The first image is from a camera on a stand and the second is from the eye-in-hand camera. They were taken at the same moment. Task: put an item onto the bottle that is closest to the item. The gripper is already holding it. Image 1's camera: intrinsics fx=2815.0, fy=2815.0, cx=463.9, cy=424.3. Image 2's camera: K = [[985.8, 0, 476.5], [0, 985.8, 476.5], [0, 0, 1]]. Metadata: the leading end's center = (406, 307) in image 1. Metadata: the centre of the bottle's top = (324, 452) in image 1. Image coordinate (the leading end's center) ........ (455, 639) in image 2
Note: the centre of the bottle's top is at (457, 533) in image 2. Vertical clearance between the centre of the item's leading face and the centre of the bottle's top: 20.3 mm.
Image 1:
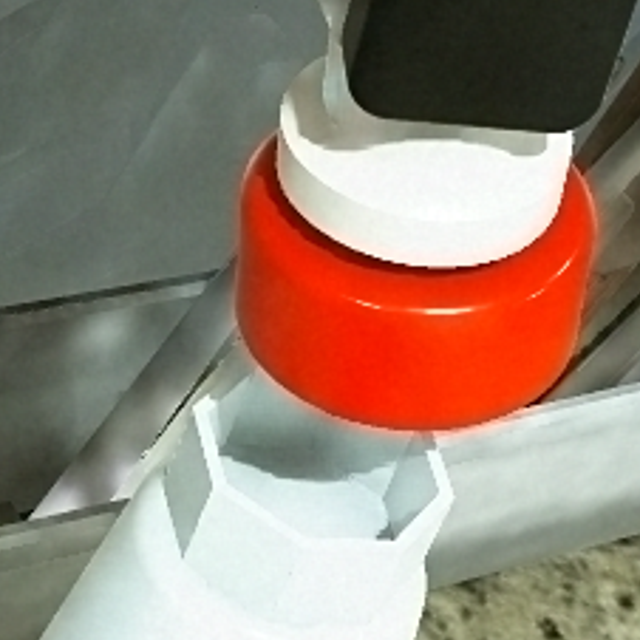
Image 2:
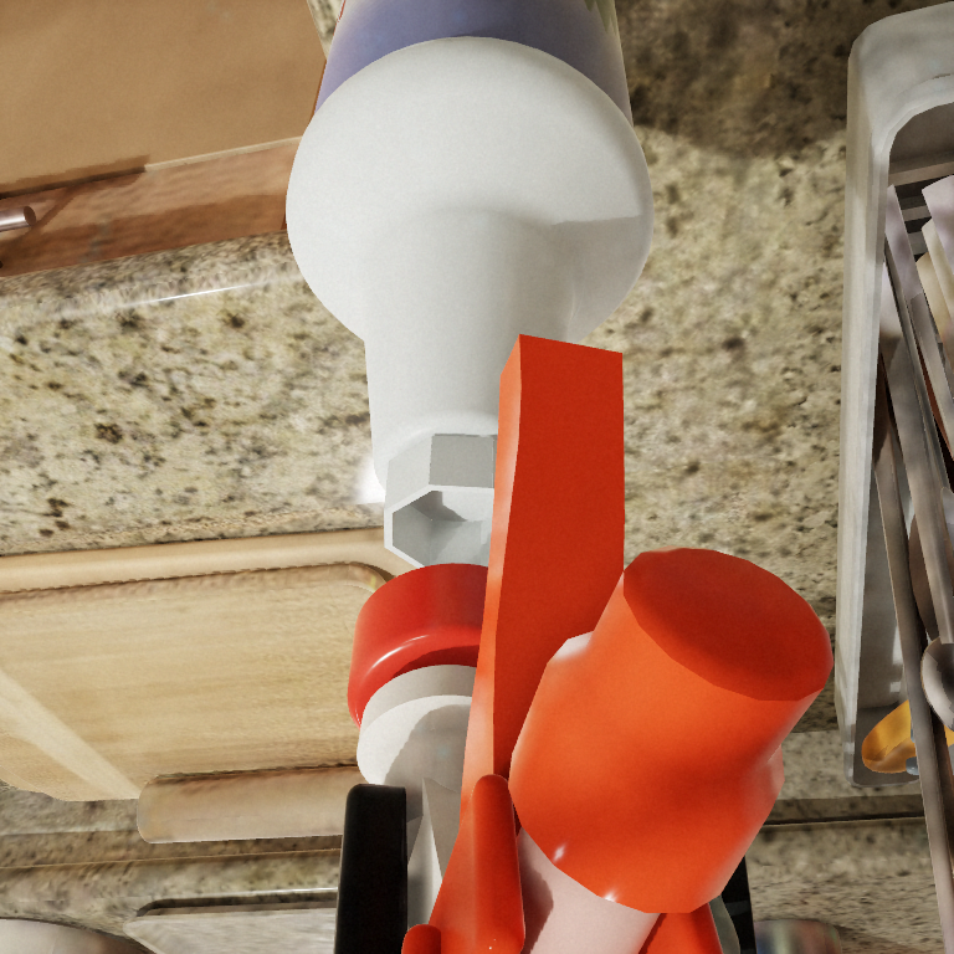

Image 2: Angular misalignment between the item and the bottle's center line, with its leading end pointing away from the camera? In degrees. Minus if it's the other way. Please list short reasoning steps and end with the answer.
If it were straight, the item would be seen about 59° from end-on
It's seen about 45° from end-on
Its back end leans 59 - 45 = 14° toward the camera, so its leading end points away from the camera
So: 14

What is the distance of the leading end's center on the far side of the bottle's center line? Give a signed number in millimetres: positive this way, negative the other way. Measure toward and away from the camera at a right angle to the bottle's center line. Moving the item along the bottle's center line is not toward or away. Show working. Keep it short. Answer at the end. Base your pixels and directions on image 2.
Image 2: leading end at (455, 639), bottle at (457, 533)
Image 1: leading end at (406, 307), bottle at (324, 452)
Let g be the gap along the axis, d the offset away from image 2's camera, and s the offset to the right in image 2
s ≈ 0.3 mm
In image 2 it looks 17.4 mm out along the axis: 0.8 g + 0.6 d = 17.4
In image 1 it looks 1.5 mm across the axis (right is positive): 0.85 d - 0.52 s = 1.5
Solving: g = 20.3 mm, d = 1.9 mm
So: 1.9

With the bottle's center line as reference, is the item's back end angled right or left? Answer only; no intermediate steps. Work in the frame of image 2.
right
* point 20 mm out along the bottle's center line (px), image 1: (388, 310)
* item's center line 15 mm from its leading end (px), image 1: (421, 189)
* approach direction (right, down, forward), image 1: [-0.34, 0.68, 0.65]
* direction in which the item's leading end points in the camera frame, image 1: [-0.10, 0.69, 0.71]
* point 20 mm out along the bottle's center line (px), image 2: (453, 631)
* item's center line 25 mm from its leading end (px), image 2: (455, 765)
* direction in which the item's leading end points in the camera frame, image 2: [-0.02, -0.59, 0.81]
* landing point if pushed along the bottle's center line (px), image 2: (459, 539)
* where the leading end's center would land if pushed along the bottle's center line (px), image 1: (341, 450)

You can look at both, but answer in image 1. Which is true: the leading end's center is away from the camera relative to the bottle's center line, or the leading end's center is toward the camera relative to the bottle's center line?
away

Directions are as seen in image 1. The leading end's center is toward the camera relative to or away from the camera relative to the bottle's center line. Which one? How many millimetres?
away, 1.3 mm

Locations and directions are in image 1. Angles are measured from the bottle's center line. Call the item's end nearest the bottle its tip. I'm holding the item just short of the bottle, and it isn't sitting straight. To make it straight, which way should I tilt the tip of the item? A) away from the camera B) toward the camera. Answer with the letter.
B

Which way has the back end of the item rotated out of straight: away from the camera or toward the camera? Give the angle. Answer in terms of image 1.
Toward the camera, 6°

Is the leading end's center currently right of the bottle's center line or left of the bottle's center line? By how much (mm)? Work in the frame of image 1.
right, 1.5 mm

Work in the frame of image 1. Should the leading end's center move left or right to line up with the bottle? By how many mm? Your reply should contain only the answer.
left, 1.5 mm
